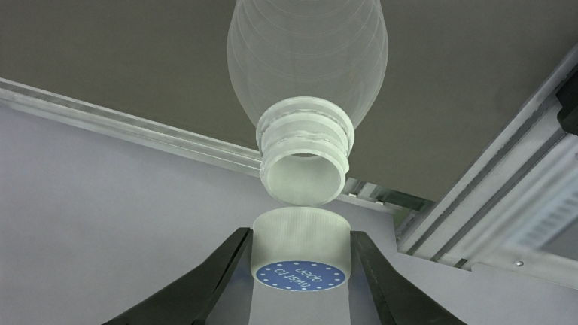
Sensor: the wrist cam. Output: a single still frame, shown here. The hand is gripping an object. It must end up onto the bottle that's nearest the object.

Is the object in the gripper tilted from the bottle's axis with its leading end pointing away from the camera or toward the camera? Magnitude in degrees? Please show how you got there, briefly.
If it were straight, the object would be seen about 51° from end-on
It's seen about 65° from end-on
Its tail end leans 65 - 51 = 14° away from the camera, so its leading end points toward the camera
So: 14° toward

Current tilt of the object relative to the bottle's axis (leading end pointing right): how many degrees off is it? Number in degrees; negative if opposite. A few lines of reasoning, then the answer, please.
Leading end at (301, 228)
10 mm back along its center line: (300, 259)
If it were straight, that would be at (300, 255)
The difference has a component of 0.2 px right
At about 3.35 px/mm, that's 0.2 / 3.35 = 0.1 mm
Its tail end leans asin(0.1 / 10) = 1° that way, so its leading end points left
So: -1

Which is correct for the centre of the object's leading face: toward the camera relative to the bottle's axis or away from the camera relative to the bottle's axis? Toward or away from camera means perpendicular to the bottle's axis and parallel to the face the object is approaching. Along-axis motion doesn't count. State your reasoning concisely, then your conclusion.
Leading end at (301, 228), bottle at (303, 180)
Gap along the axis ≈ 6.2 mm
Pushed straight on, it lands at (302, 213)
Its miss has a component of 32.7 px away from the camera
Scale that way ≈ 2.17 px/mm
Offset = 32.7 / 2.17 = 15.1 mm
So: Away

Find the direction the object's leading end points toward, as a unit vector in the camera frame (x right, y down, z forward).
[0.04, -0.84, 0.54]

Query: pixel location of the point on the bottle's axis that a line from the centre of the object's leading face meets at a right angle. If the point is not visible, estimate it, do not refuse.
(303, 196)
